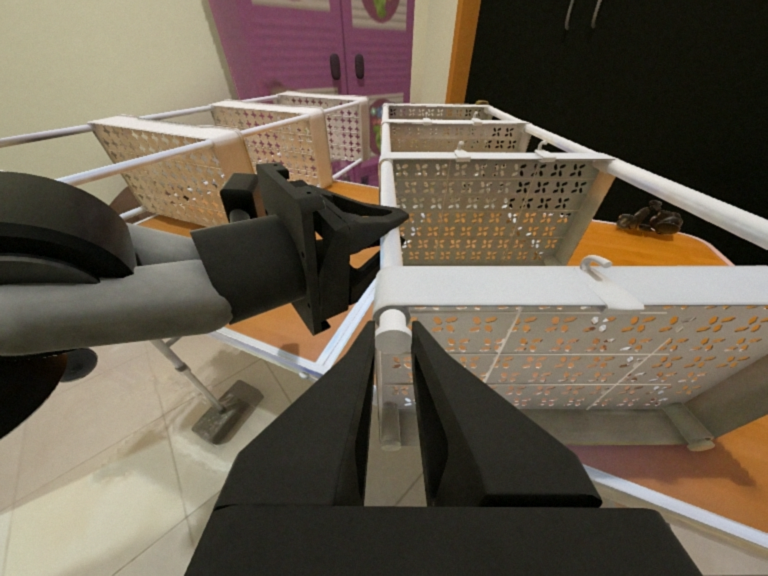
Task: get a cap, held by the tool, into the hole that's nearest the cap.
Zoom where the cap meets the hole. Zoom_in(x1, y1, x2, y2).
zoom_in(350, 260, 450, 360)
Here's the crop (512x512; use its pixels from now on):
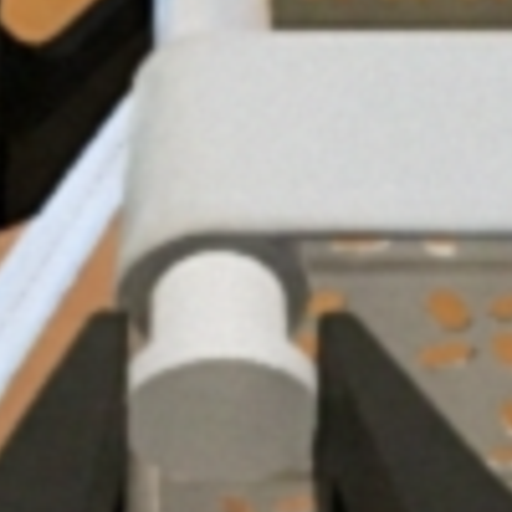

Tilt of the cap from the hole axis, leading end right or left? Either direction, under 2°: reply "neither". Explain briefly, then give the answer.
Leading end at (217, 294)
10 mm back along its center line: (220, 373)
If it were straight, that would be at (220, 374)
The difference has a component of 0.5 px left
At about 10.72 px/mm, that's 0.5 / 10.72 = 0.0 mm
Its back end leans asin(0.0 / 10) = 0° that way
Answer: neither

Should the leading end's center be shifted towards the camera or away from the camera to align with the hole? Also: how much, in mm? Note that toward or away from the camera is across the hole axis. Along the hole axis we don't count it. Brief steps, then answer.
Leading end at (217, 294), hole at (216, 303)
Gap along the axis ≈ 0.7 mm
Pushed straight in, it lands at (217, 288)
Its miss has a component of 14.5 px towards the camera
Scale that way ≈ 6.72 px/mm
Offset = 14.5 / 6.72 = 2.2 mm
Answer: away, 2.2 mm

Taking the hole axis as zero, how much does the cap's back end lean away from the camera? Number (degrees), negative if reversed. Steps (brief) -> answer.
Leading end at (217, 294)
10 mm back along its center line: (220, 373)
If it were straight, that would be at (220, 374)
The difference has a component of 0.8 px towards the camera
At about 6.78 px/mm, that's 0.8 / 6.78 = 0.1 mm
Its back end leans asin(0.1 / 10) = 1° that way, so its leading end points away from the camera
Answer: -1

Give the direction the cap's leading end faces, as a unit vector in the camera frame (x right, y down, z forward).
[0.00, -0.65, 0.76]

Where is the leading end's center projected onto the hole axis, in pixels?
(217, 308)
